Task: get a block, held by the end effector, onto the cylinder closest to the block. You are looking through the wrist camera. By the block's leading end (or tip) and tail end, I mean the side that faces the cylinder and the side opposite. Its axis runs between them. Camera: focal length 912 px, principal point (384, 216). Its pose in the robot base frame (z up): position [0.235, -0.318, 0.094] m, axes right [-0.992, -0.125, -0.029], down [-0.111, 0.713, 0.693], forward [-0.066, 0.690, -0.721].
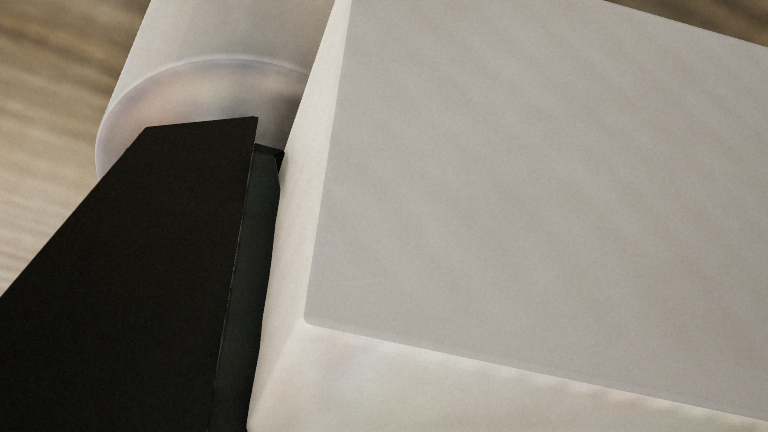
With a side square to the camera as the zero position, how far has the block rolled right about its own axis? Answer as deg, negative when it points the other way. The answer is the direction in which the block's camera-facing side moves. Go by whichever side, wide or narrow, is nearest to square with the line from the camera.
+17
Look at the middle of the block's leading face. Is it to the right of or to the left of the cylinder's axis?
Right
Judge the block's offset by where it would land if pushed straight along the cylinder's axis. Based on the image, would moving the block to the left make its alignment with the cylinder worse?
No
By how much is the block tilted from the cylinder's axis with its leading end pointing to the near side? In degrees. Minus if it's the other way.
+9
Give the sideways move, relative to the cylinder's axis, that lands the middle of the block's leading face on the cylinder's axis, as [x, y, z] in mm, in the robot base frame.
[16.7, 0.6, 0.0]
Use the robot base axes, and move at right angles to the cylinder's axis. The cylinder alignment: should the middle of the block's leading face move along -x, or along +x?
+x
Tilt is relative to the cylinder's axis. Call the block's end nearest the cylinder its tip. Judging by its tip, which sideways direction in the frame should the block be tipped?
Left
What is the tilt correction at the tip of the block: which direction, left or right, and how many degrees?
Left, 2°
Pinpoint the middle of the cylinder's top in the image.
(248, 186)
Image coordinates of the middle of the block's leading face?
(425, 242)
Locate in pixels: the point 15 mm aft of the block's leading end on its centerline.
(415, 392)
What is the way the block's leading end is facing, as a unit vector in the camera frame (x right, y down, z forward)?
[0.08, -0.79, 0.60]
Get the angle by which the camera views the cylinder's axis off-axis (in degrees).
43°
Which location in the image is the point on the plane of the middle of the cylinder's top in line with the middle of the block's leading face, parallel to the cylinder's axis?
(425, 202)
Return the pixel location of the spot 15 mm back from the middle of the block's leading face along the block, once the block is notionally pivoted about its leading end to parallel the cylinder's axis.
(426, 377)
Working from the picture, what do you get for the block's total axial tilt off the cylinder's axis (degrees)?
9°
